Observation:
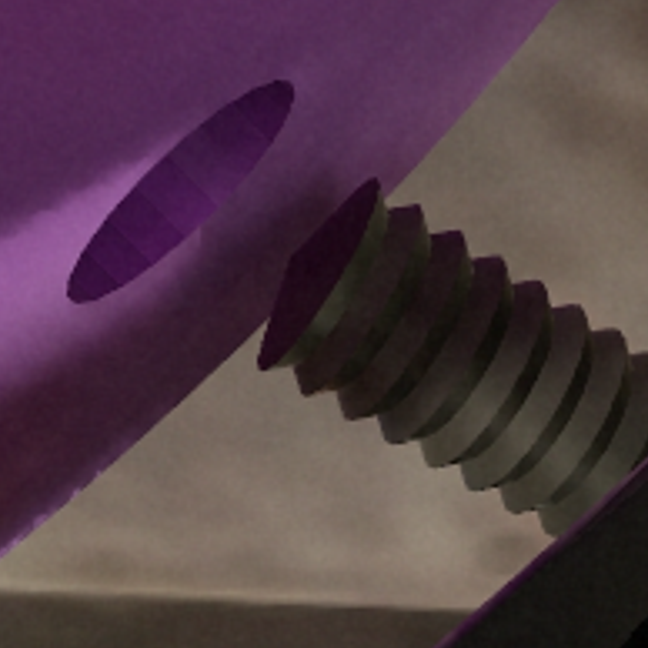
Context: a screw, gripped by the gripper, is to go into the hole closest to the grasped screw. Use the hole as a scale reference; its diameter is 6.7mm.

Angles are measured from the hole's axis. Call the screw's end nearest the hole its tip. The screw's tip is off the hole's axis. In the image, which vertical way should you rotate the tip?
Up
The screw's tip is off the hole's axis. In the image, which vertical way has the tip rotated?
Down
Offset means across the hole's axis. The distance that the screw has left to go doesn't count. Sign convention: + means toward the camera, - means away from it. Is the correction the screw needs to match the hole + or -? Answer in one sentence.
The correction is +.
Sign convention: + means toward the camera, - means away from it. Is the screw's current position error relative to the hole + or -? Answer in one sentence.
The error is -.
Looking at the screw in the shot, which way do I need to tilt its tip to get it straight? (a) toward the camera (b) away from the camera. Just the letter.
b
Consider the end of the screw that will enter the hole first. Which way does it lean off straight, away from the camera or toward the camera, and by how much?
Toward the camera, 19°
